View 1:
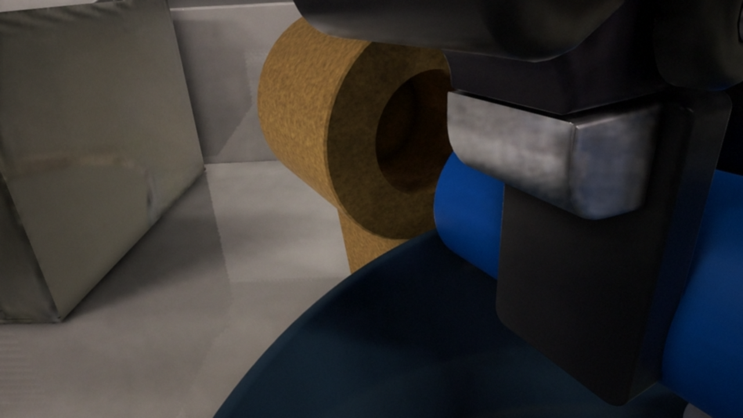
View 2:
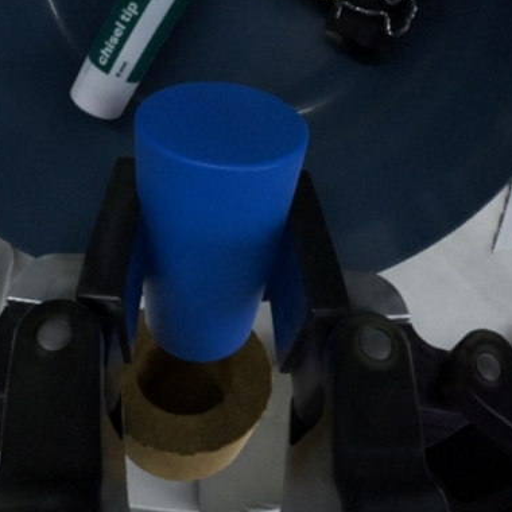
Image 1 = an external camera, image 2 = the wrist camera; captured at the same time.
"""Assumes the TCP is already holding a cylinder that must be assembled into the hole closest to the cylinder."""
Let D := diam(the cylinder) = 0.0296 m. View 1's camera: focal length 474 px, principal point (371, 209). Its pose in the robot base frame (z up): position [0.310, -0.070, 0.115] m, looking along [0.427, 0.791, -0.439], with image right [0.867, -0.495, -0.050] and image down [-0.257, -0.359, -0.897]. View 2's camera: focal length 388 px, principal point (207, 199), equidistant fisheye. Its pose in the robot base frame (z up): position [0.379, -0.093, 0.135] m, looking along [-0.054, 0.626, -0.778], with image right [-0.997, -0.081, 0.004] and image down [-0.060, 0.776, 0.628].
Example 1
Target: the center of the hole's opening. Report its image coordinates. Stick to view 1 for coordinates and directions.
(430, 135)
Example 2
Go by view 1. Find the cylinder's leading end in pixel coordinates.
(490, 190)
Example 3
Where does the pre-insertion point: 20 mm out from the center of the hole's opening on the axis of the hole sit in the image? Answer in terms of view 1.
(486, 157)
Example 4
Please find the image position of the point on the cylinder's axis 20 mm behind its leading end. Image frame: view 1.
(571, 225)
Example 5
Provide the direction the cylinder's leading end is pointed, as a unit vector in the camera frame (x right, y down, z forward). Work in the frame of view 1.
[-0.50, -0.33, 0.80]
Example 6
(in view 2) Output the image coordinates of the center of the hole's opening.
(184, 369)
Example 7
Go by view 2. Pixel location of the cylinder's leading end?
(199, 314)
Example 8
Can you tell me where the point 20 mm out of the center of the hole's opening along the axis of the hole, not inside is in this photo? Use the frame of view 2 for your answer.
(187, 338)
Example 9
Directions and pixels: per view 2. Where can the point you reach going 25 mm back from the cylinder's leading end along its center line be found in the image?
(206, 255)
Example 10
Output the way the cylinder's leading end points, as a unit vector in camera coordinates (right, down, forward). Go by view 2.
[-0.08, 0.76, 0.65]
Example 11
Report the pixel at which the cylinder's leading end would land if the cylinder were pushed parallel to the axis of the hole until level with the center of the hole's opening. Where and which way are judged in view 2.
(194, 356)
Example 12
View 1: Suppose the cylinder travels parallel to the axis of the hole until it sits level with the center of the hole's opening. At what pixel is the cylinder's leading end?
(420, 157)
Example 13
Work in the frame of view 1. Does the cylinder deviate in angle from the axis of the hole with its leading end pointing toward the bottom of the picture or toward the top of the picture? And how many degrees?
Down, 1.5 deg
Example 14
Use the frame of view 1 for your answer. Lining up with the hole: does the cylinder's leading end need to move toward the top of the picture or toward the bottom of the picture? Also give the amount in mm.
Up, 5.9 mm
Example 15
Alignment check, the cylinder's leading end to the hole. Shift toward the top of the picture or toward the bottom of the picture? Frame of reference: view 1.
Up
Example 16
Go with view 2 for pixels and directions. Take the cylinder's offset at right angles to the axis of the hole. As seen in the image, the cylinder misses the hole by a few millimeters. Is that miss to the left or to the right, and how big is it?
To the right, 2.7 mm
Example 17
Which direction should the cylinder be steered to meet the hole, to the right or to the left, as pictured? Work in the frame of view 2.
It should be steered to the left.
